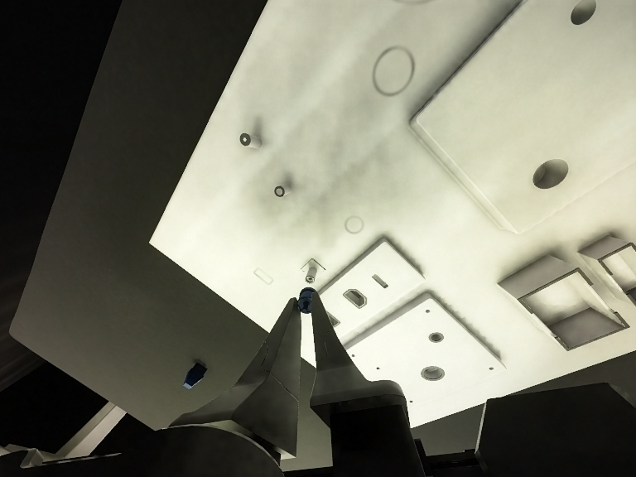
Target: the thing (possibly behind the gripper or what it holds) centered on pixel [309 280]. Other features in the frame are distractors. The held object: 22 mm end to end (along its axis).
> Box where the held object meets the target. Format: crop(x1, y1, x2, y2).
crop(250, 250, 350, 350)
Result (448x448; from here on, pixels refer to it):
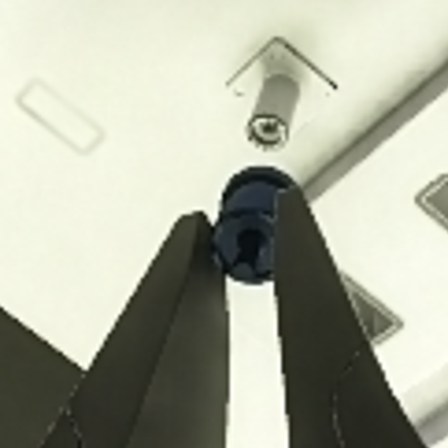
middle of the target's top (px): (267, 133)
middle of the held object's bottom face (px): (263, 202)
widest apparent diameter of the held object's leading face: 83 px
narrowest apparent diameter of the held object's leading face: 76 px
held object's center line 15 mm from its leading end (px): (250, 248)
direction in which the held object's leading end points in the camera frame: [0.09, -0.17, 0.98]
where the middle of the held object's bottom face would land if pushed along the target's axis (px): (280, 145)
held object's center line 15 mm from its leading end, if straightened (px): (245, 264)

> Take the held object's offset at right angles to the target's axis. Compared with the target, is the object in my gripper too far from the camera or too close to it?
It's too far from the camera.

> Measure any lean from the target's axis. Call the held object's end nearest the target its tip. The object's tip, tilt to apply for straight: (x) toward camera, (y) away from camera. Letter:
x

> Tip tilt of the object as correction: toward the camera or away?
As correction, the tip should be tilted 12° toward the camera.

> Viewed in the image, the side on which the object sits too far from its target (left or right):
Right

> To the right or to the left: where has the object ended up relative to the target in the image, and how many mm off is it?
To the right, 3.1 mm
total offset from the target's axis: 3.4 mm
